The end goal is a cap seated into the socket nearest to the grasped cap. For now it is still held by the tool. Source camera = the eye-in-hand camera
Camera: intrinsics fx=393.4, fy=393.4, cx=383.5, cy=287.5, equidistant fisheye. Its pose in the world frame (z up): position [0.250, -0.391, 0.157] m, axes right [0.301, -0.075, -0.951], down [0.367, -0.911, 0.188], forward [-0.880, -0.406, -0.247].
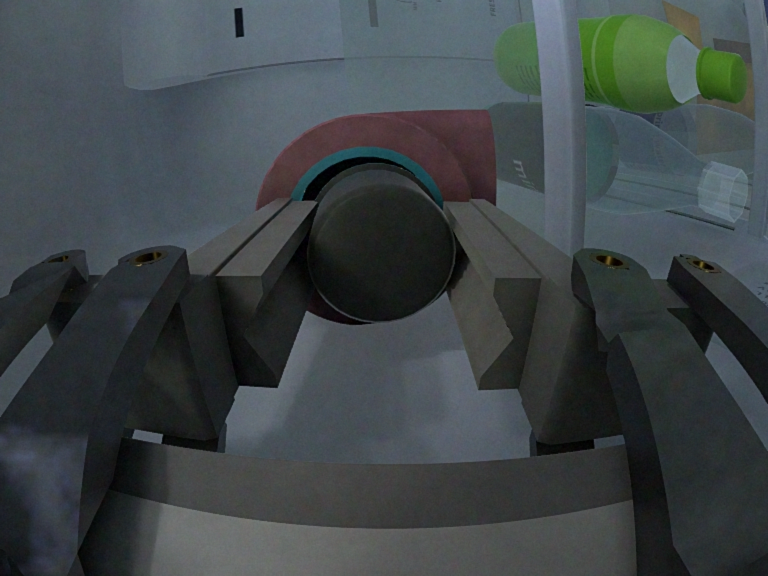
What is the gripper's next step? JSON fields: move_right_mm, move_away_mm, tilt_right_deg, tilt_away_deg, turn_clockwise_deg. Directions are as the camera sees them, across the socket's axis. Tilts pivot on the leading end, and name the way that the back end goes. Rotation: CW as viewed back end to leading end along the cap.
{"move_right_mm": -2.5, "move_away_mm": 0.0, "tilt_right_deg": -1, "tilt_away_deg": 0, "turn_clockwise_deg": 0}

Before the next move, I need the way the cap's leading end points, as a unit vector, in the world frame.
[-0.98, 0.03, -0.21]

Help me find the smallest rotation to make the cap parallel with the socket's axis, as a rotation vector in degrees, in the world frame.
[0, -1, 0]

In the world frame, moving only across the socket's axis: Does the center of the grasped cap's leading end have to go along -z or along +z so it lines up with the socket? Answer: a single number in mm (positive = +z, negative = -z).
+2.4
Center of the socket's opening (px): (366, 228)
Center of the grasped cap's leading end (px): (374, 228)
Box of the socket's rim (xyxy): [294, 156, 437, 293]
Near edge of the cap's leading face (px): (363, 163)
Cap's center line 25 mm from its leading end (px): (382, 259)
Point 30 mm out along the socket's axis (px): (371, 267)
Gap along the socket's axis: 0.9 mm
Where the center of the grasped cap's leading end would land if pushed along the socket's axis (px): (374, 227)
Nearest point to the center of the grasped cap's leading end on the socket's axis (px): (366, 229)
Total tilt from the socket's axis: 1°
